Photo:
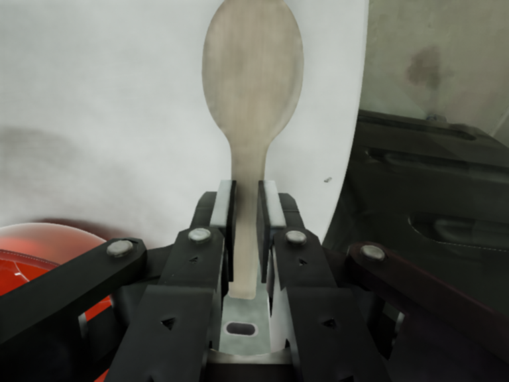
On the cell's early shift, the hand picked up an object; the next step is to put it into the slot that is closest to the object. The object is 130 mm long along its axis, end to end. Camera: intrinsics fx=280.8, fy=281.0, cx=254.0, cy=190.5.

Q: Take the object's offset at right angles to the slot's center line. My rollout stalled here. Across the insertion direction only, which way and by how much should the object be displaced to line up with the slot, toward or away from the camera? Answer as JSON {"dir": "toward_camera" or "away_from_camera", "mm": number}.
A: {"dir": "toward_camera", "mm": 9.6}

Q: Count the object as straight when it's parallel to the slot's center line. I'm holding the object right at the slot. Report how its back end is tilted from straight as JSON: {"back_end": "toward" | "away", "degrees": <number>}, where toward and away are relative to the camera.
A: {"back_end": "away", "degrees": 5}

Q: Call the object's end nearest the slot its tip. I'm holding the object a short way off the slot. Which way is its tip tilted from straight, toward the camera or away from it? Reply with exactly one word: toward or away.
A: toward

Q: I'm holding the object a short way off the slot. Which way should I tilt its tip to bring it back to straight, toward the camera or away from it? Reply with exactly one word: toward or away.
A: away
